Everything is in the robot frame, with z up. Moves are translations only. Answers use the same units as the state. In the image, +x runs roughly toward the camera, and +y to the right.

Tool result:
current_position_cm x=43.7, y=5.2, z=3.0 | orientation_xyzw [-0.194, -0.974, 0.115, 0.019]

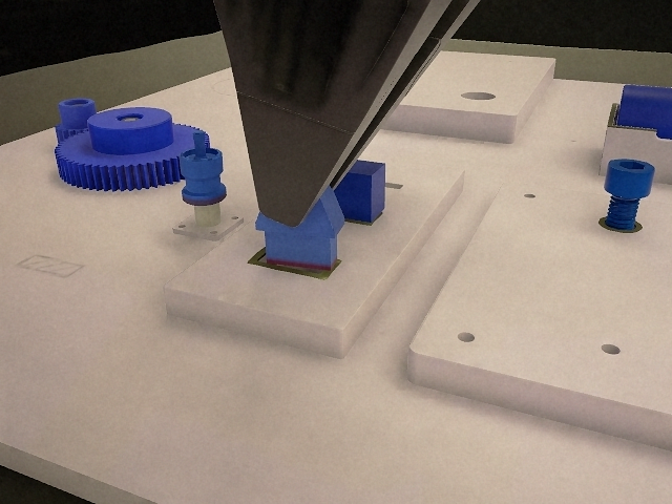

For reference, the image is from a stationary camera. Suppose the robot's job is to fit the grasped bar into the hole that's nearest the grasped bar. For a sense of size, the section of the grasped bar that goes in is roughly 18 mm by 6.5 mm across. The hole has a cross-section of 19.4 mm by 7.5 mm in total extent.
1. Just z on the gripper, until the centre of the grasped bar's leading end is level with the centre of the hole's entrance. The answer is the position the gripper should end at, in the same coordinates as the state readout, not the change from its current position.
x=43.7, y=5.2, z=3.0
